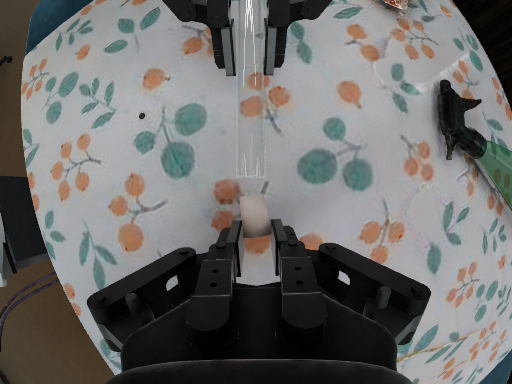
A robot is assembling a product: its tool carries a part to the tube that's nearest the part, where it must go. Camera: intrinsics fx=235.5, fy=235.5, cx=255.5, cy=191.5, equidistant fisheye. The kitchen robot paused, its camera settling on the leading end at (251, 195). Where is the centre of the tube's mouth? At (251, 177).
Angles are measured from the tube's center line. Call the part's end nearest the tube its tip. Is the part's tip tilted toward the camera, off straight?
No.
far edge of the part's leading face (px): (251, 195)
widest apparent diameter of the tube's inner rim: 26 px
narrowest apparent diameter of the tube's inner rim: 1 px
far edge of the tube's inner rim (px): (251, 178)
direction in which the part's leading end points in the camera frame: [-0.16, -0.98, 0.07]
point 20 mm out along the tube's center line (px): (251, 208)
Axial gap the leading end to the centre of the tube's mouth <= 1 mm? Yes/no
no
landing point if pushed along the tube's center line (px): (251, 177)
